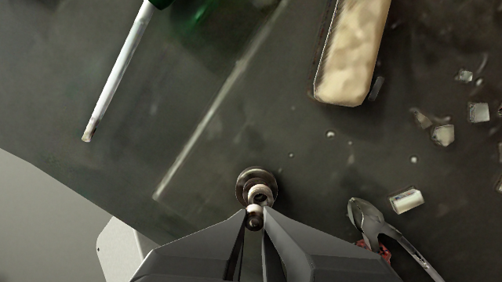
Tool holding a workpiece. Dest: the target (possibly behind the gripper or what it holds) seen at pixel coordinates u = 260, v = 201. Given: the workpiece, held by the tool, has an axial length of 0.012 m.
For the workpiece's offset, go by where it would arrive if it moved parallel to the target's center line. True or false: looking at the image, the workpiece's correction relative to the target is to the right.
True
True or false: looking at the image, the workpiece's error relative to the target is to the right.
False
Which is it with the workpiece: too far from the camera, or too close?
Too far from the camera, 5 mm.
